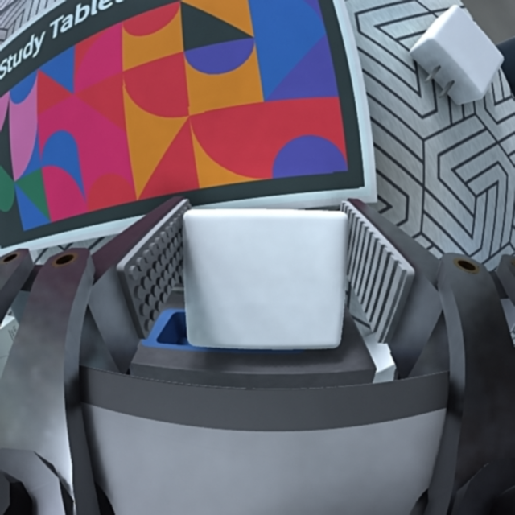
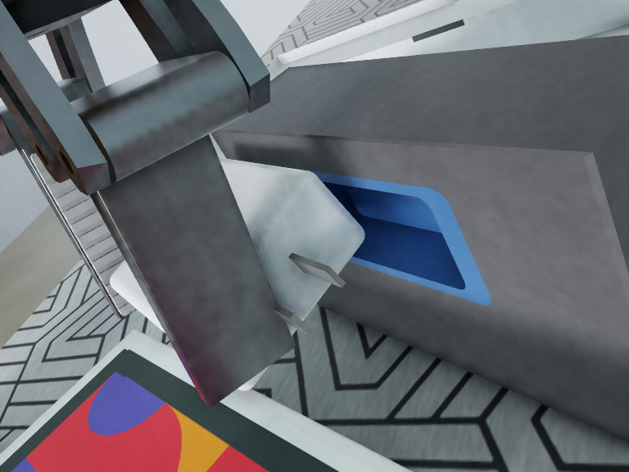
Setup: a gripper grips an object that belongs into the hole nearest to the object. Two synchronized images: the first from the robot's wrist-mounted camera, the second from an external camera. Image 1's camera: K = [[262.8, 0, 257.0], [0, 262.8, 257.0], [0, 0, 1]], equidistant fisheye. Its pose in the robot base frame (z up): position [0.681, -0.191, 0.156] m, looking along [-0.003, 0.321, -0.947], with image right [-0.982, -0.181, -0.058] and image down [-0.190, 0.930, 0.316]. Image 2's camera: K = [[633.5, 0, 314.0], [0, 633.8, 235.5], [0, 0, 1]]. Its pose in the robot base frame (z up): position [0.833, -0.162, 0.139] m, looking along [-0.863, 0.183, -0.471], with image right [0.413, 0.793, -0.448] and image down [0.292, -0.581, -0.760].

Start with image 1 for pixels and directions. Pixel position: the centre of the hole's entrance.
(224, 329)

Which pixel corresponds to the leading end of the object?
(264, 337)

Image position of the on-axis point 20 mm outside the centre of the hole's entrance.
(220, 291)

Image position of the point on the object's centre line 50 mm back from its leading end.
(265, 212)

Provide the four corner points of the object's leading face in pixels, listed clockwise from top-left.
(202, 324), (325, 326), (339, 350), (187, 347)

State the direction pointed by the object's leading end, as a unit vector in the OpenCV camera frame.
[-0.01, 0.99, 0.12]

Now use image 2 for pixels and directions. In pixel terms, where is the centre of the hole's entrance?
(365, 227)

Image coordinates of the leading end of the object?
(285, 190)

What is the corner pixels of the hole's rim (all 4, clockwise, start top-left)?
(281, 174), (425, 198), (469, 292), (324, 247)

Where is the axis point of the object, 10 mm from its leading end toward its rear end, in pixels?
(264, 216)

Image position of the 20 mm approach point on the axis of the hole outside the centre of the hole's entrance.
(315, 275)

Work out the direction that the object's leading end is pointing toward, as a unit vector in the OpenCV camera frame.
[0.60, -0.77, 0.24]

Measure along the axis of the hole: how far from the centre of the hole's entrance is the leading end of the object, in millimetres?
6.1 mm

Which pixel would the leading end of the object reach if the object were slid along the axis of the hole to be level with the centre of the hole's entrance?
(301, 177)

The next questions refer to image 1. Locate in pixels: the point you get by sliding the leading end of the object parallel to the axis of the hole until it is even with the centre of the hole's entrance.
(264, 349)

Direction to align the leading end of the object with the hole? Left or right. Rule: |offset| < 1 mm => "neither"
Left

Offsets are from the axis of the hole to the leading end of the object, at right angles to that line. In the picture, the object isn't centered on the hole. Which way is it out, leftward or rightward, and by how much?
Rightward, 17.2 mm

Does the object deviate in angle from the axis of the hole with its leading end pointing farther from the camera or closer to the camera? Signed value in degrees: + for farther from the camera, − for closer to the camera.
-11

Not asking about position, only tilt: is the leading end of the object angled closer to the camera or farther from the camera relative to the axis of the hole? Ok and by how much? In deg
Closer, 11 degrees

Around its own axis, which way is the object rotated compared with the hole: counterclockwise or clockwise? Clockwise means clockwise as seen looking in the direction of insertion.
Counterclockwise

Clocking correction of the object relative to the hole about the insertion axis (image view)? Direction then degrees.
CW 2 deg

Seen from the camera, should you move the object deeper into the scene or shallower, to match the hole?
Deeper

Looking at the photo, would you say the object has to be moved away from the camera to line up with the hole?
Yes

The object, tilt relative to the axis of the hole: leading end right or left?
Left

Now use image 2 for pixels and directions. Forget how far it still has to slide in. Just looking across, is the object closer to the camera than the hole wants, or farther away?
farther away

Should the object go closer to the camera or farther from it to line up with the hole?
Closer

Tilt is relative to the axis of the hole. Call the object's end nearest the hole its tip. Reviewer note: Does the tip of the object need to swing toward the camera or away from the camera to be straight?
The tip needs to swing 7° away from the camera.

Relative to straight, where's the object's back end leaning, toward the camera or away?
It's leaning away from the camera.
